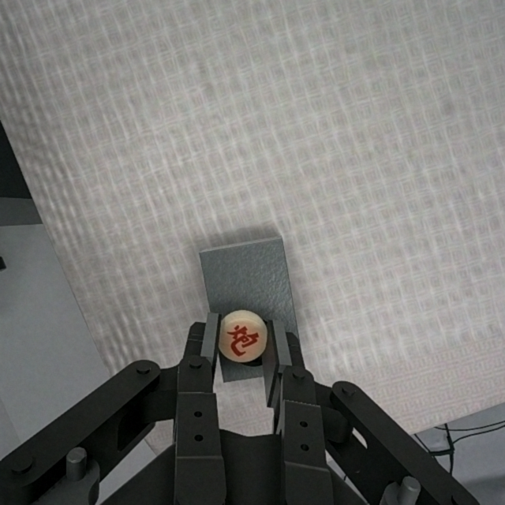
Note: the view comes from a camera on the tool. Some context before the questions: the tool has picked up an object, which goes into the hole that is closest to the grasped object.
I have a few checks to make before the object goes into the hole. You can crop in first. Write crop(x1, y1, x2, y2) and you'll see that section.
crop(160, 250, 300, 390)
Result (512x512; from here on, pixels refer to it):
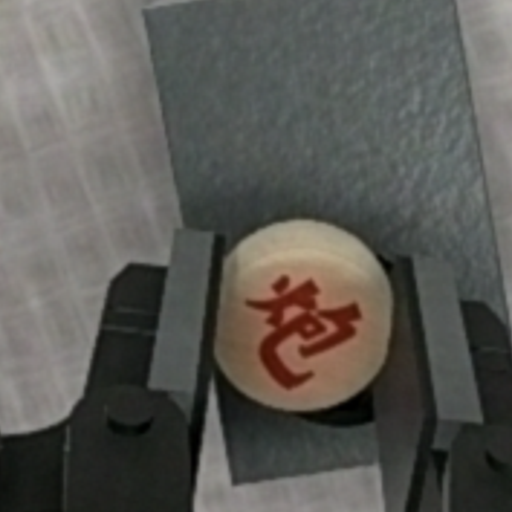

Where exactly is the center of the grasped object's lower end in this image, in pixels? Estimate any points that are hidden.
[300, 295]

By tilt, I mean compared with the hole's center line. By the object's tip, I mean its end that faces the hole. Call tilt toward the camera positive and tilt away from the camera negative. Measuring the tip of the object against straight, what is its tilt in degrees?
+11°

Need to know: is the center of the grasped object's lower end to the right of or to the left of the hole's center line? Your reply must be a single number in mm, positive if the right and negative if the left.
-6.5

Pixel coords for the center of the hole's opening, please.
[340, 337]

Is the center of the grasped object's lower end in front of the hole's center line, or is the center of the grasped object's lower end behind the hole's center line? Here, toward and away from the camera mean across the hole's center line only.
In front

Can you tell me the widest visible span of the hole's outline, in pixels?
186 px

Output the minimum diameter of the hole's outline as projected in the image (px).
179 px

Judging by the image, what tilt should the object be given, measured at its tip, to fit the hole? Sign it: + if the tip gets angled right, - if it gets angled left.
8°

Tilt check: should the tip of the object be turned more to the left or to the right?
right

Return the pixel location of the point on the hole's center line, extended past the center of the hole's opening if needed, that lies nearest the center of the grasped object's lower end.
[337, 353]

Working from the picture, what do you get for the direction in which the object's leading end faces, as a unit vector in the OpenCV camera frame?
[-0.04, -0.30, 0.95]

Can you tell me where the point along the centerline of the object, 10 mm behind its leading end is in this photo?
[301, 332]

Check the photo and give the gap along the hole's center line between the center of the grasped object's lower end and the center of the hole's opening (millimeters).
7.0 mm

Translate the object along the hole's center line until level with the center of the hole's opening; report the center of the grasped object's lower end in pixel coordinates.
[304, 280]

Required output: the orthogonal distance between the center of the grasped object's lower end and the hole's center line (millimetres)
9.5 mm
